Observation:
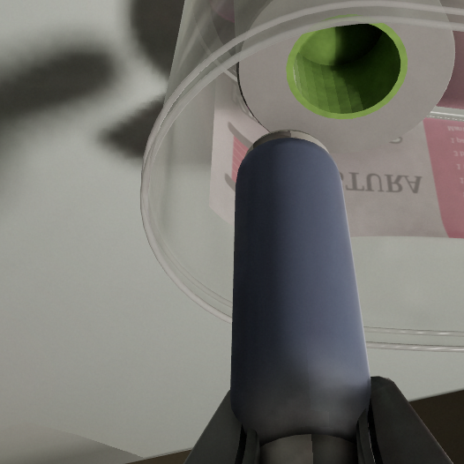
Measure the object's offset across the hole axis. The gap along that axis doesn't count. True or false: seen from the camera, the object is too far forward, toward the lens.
False
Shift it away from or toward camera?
Toward
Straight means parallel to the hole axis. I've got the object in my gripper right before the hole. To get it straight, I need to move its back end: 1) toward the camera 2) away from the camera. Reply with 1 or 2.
2
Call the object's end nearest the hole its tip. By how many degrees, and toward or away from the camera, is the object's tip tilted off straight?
3 degrees, away from the camera.
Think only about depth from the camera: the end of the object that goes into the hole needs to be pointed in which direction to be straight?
Toward the camera
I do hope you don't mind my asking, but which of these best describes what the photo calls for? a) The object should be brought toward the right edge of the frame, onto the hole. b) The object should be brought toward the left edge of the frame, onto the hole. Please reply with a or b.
a
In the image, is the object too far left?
Yes
